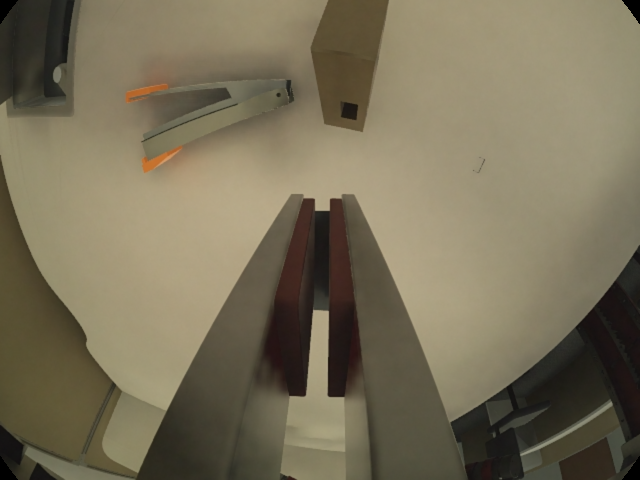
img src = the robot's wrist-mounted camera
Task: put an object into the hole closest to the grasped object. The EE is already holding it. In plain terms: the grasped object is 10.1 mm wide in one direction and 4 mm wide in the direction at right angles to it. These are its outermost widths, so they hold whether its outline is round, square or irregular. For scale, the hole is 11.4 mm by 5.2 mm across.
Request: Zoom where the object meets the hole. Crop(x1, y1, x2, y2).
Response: crop(140, 80, 500, 440)
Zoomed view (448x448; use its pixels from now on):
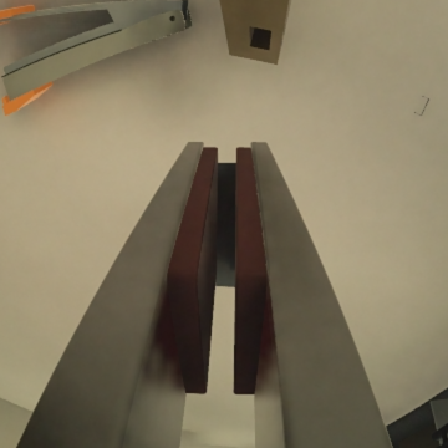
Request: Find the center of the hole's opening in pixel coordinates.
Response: (259, 38)
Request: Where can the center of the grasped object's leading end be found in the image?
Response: (229, 163)
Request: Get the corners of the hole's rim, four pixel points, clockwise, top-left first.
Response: (249, 26), (271, 30), (269, 50), (249, 46)
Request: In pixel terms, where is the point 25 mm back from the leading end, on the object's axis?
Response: (228, 275)
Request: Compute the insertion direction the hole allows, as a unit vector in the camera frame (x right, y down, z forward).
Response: [0.23, -0.97, -0.04]
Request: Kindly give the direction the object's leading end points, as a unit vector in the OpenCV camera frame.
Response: [0.01, -1.00, -0.06]
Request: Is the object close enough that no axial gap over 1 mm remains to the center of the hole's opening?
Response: No
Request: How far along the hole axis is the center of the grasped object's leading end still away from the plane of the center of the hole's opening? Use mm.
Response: 32.7 mm
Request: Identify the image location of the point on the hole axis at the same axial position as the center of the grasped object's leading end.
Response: (229, 165)
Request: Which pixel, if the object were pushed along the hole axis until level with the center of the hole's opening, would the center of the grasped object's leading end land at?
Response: (262, 30)
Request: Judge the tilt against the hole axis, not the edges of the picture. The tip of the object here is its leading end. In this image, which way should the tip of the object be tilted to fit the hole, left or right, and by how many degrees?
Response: Right, 13 degrees
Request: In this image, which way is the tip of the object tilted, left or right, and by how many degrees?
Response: Left, 13 degrees
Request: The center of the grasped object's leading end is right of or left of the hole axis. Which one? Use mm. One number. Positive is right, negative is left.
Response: 0.0
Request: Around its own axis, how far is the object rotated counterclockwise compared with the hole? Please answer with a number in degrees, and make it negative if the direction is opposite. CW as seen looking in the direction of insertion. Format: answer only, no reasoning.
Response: 4
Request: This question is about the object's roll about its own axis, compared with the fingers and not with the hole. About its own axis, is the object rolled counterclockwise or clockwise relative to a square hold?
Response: Counterclockwise
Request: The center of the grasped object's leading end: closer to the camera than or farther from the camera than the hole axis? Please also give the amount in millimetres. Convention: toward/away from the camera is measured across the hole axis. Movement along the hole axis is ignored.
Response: Closer, 4.7 mm
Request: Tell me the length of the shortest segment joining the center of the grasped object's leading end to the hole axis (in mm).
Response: 4.7 mm
